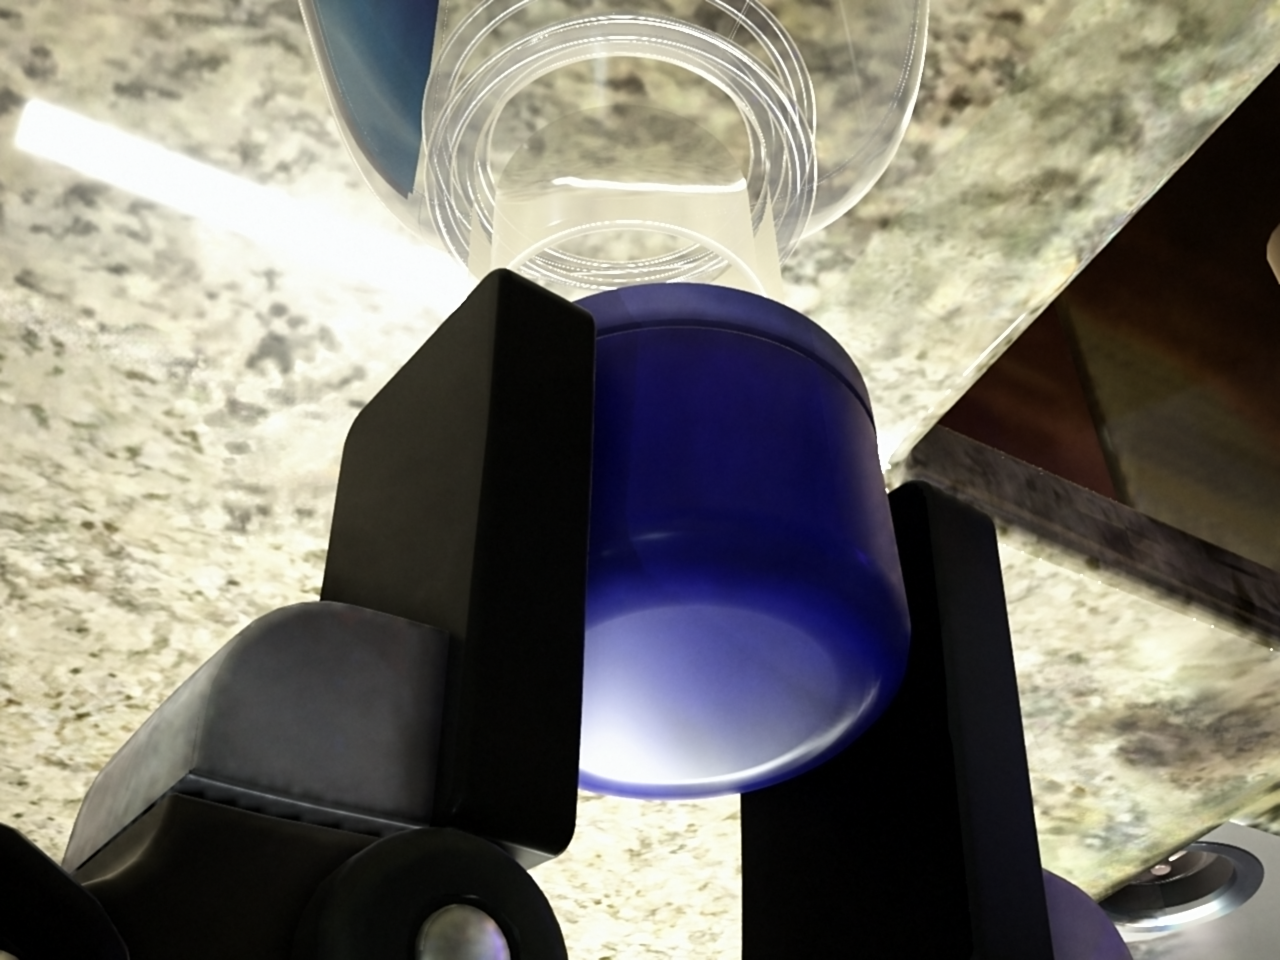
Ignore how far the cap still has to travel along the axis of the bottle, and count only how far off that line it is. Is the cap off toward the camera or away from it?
away

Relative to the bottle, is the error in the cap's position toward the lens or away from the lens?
Away from the lens

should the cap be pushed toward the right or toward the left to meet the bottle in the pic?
toward the left
